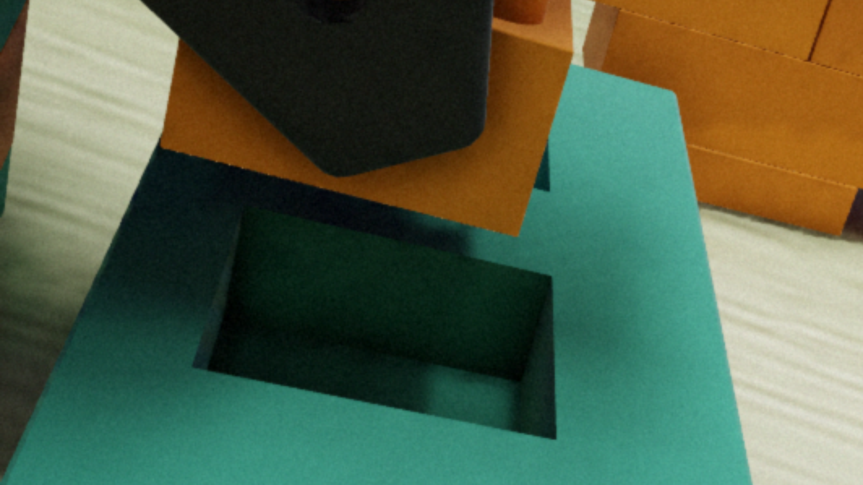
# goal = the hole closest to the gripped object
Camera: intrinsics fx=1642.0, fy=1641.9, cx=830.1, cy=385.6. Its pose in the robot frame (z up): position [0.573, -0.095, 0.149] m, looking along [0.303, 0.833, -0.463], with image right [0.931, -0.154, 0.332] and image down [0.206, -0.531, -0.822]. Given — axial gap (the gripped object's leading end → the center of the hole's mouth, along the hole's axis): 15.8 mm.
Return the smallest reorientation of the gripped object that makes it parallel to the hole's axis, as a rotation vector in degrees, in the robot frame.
[0, -1, 0]
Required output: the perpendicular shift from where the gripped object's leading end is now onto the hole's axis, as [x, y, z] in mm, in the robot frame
[7.0, -8.5, 0.0]
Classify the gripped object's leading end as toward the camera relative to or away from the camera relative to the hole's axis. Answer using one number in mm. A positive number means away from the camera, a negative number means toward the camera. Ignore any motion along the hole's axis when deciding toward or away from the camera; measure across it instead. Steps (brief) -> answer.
Lower end at [360, 123], hole at [392, 316]
Gap along the axis ≈ 15.8 mm
Pushed straight in, it lands at [329, 260]
Its miss has a component of 39.9 px away from the camera
Scale that way ≈ 4.82 px/mm
Offset = 39.9 / 4.82 = 8.3 mm
Answer: 8.3
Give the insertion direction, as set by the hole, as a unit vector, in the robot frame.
[0.00, 0.00, -1.00]
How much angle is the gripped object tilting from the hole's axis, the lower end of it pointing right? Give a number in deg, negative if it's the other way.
-1
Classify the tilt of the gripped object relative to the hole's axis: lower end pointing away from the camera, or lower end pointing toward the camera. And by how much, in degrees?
0 degrees
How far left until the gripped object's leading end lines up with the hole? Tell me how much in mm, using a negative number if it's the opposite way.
-7.2
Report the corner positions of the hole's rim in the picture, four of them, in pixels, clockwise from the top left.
[244, 205], [552, 275], [556, 440], [191, 367]
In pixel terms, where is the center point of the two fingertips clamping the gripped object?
[422, 91]
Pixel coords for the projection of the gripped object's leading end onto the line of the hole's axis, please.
[426, 177]
